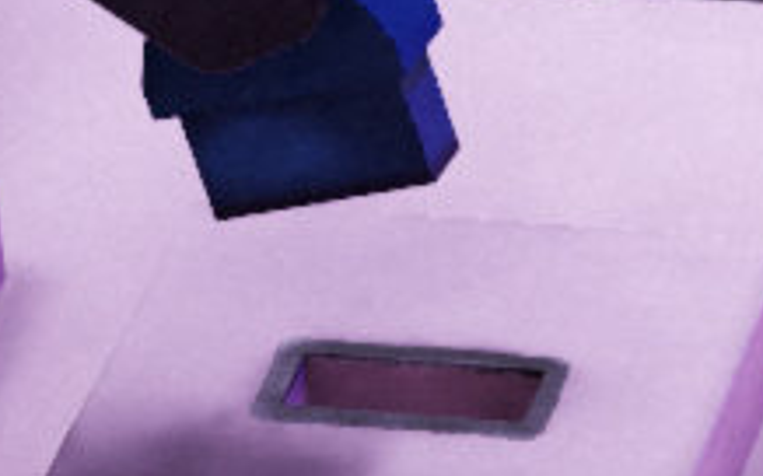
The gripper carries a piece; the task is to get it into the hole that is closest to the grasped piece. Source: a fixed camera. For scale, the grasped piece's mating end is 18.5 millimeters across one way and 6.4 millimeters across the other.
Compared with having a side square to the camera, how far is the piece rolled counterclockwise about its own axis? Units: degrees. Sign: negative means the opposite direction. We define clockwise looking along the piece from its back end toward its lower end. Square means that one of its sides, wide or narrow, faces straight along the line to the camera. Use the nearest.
-27
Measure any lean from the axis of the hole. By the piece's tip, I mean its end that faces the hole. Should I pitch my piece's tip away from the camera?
Yes.
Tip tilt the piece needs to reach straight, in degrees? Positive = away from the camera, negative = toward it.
+11°
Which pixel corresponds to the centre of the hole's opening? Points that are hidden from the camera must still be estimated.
[413, 387]
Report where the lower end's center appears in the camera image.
[338, 184]
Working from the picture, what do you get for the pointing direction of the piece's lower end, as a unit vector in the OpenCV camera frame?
[0.29, 0.89, 0.34]
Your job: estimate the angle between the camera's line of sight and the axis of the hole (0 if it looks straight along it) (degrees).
57°
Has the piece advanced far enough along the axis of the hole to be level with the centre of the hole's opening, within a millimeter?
No
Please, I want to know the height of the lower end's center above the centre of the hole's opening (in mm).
18.5 mm
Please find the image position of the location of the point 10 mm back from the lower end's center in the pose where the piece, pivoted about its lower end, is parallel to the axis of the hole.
[328, 71]
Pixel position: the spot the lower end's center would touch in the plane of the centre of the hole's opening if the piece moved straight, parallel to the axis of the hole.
[357, 389]
